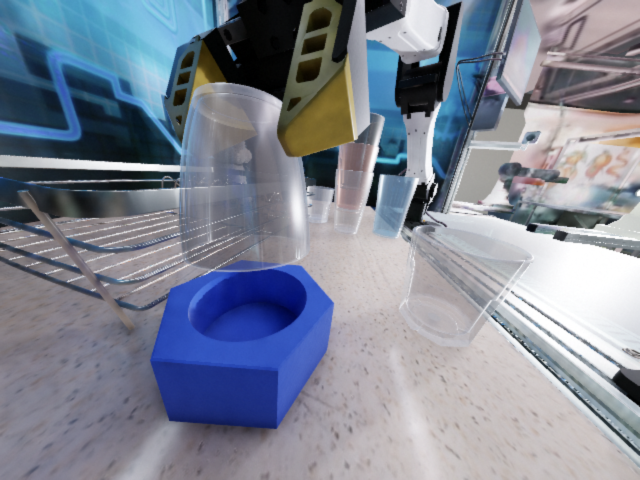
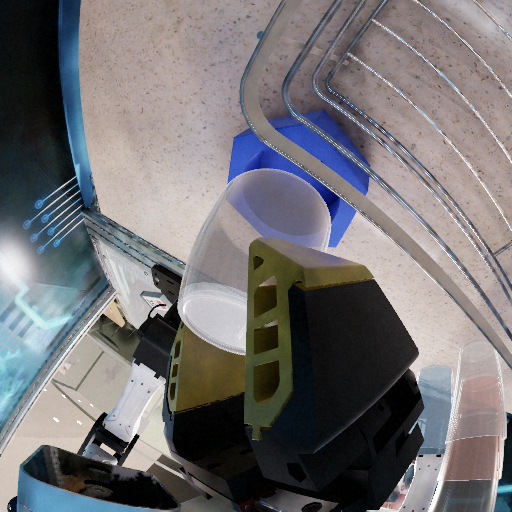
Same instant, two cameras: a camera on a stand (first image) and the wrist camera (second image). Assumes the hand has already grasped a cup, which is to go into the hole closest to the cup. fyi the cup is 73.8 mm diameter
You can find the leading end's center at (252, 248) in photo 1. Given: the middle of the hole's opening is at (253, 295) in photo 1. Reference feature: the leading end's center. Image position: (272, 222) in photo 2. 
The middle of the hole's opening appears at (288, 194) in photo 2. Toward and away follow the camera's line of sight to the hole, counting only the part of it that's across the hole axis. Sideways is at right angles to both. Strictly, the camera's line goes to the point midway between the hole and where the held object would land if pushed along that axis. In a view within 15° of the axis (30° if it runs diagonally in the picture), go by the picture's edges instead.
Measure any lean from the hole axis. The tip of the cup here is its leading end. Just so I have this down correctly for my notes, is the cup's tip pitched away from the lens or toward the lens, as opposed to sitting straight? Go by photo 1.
Toward
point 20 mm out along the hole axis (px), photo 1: (252, 270)
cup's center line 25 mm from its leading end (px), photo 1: (250, 209)
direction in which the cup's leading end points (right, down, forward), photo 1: [-0.04, 0.97, 0.25]
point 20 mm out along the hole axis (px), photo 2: (279, 208)
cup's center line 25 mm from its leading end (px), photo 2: (261, 247)
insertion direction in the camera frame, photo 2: [0.40, -0.65, 0.64]
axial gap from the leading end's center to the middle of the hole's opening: 35.6 mm
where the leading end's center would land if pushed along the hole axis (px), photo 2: (289, 195)
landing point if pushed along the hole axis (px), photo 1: (254, 294)
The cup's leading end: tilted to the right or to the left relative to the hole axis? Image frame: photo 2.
left
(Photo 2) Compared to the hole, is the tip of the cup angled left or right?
Left.
